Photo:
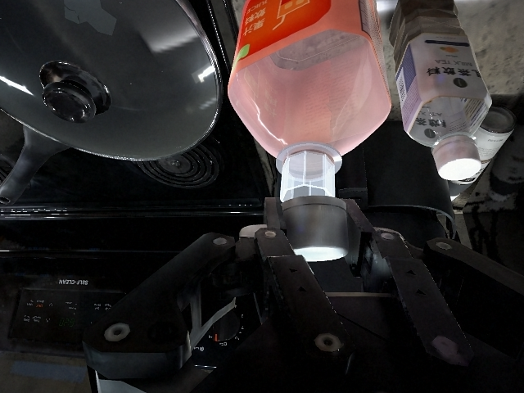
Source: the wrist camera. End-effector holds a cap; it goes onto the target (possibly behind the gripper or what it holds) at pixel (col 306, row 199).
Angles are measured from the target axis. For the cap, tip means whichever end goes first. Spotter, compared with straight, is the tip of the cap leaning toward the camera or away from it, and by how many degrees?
Toward the camera, 10°
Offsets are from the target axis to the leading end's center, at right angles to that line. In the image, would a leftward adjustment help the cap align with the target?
Yes
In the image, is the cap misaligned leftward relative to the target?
No
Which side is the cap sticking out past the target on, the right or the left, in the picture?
right
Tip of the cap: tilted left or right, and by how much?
Left by 4°
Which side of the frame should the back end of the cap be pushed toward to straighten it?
Left
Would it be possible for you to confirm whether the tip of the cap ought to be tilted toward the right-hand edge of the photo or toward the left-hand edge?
It ought to be tilted toward the right-hand edge.
